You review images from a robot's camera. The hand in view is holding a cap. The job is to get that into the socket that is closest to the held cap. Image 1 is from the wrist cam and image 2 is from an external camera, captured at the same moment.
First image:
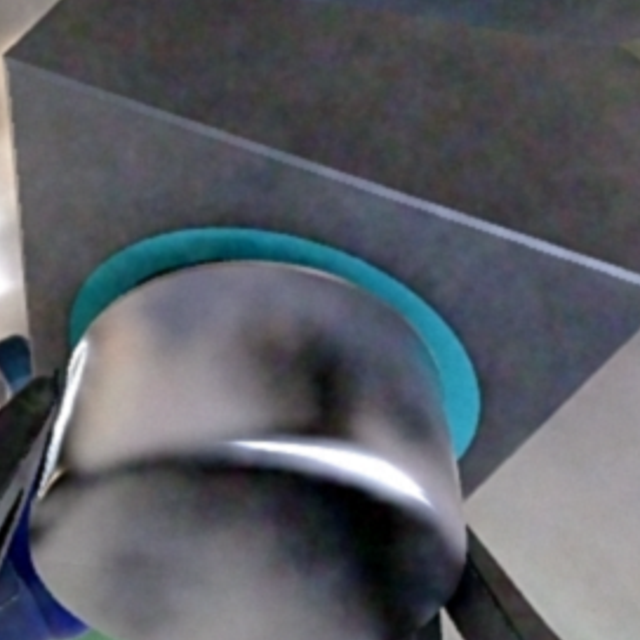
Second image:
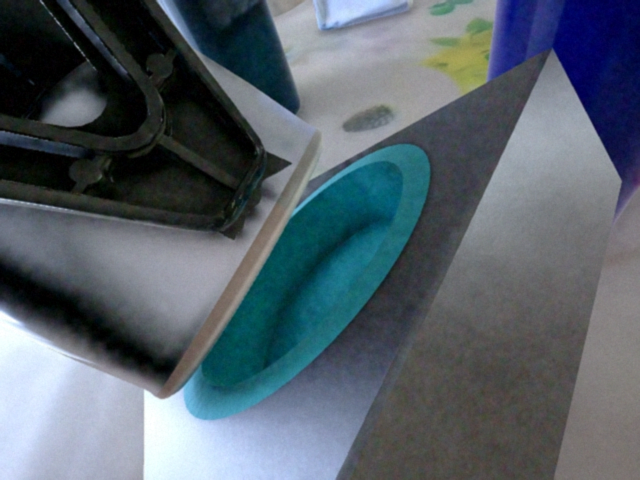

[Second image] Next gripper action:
Swing the cap's back end 11° toward the top of the picture and 7° toward the viewer, pivoting on its leading end. Shift the cap 7.2 mm toward the top of the picture and 3.5 mm away from the viewer. Then guide it straight in.
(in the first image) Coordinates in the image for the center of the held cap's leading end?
[255, 410]
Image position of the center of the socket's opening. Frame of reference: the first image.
[265, 397]
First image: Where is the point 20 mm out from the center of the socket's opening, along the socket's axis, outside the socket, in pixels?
[241, 477]
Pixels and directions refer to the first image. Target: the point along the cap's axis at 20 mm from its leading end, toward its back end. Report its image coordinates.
[250, 494]
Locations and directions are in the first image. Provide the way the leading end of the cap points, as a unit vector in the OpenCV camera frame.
[0.03, -0.70, 0.71]
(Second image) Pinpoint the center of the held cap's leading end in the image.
[250, 256]
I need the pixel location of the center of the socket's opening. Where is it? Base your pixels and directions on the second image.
[292, 256]
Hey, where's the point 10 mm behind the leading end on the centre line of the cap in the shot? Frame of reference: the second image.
[215, 236]
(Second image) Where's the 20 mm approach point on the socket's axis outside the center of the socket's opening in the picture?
[237, 207]
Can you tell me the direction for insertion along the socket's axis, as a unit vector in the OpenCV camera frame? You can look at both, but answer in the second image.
[0.69, 0.65, 0.33]
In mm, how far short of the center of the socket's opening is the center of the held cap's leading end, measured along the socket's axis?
9.5 mm
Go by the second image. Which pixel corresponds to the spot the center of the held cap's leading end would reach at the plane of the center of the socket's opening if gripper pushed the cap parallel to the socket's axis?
[278, 279]
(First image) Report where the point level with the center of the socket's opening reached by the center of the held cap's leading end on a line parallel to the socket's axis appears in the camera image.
[266, 373]
